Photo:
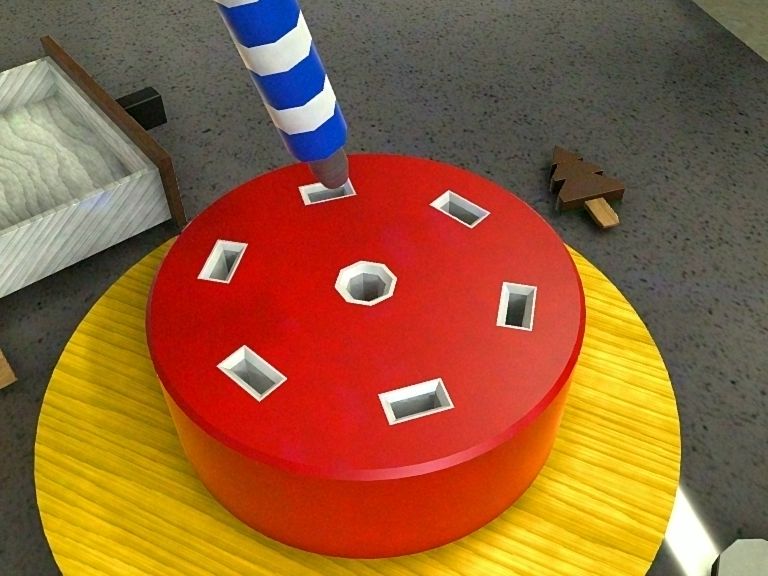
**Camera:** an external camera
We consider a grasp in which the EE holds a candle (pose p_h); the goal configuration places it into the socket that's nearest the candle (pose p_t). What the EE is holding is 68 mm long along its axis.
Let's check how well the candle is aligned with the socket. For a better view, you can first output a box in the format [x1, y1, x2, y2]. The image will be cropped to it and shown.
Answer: [210, 40, 550, 380]
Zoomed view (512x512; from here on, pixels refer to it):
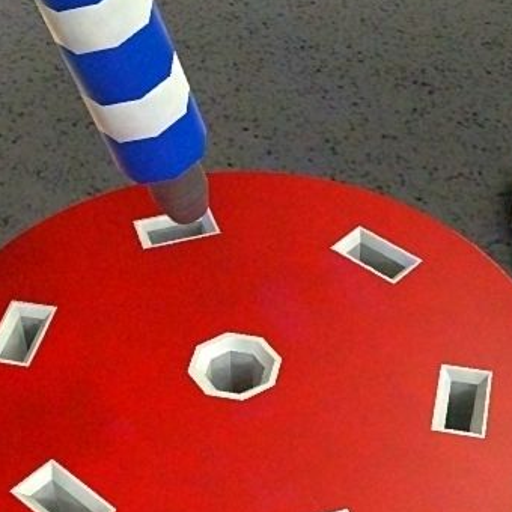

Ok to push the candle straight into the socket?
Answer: Not yet. Swing the candle's tail end 15° right and 4° farther from the camera, pivoting on its lower end. Shift the candle 5.6 mm right and 2.5 mm closer to the camera. Then push it straight in.
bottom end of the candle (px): (189, 210)
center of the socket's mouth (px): (234, 365)
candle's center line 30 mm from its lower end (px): (113, 39)
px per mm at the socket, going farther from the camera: 4.5
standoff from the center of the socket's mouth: 29.5 mm
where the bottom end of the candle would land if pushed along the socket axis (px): (198, 355)
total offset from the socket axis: 6.1 mm
